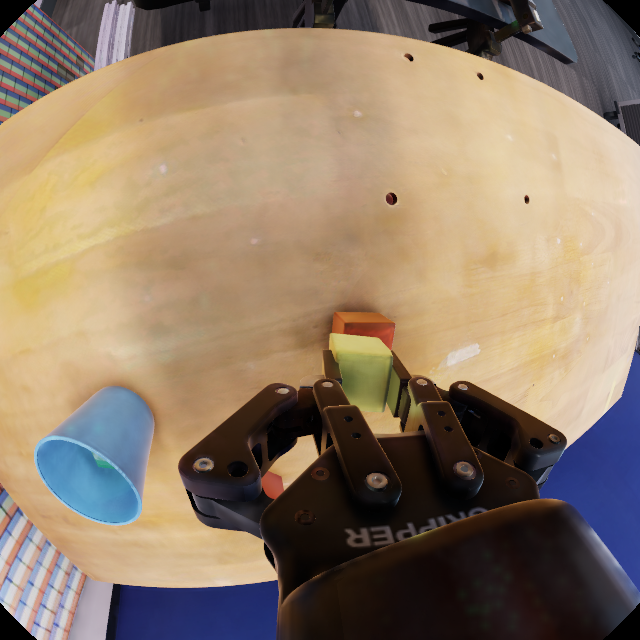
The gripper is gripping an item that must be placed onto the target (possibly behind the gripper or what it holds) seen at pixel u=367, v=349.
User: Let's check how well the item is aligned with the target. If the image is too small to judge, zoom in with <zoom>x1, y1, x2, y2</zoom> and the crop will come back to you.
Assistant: <zoom>270, 250, 440, 420</zoom>
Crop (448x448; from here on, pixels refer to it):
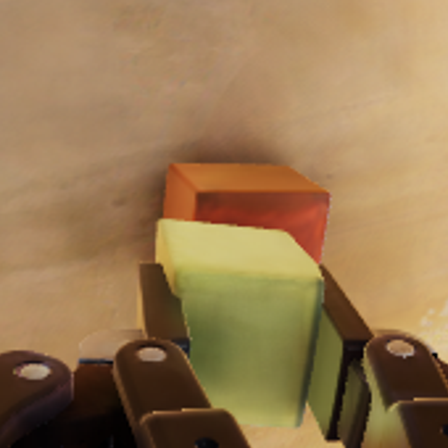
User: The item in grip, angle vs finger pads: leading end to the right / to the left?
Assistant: right
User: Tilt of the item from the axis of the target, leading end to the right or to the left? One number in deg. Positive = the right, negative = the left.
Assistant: 15
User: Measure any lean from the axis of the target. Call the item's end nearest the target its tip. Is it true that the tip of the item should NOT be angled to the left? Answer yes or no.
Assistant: no
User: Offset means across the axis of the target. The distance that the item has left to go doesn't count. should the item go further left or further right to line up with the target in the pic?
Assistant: further right
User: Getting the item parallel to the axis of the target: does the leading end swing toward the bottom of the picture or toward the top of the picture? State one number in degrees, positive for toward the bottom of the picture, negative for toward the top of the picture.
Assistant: 1
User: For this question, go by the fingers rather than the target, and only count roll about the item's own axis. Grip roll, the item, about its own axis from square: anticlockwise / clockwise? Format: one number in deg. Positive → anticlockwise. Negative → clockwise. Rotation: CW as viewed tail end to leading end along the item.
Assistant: 0
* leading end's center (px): (217, 291)
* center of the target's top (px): (258, 262)
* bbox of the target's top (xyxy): [180, 190, 333, 331]
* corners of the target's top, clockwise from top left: (195, 190), (333, 191), (312, 324), (180, 331)
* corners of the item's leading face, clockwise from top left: (157, 217), (289, 225), (272, 359), (149, 353)
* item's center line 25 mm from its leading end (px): (225, 343)
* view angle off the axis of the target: 31°
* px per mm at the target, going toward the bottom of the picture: 3.7
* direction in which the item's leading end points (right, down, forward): [0.04, -0.29, 0.96]
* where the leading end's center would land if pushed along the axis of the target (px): (196, 265)
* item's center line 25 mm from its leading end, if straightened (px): (257, 340)
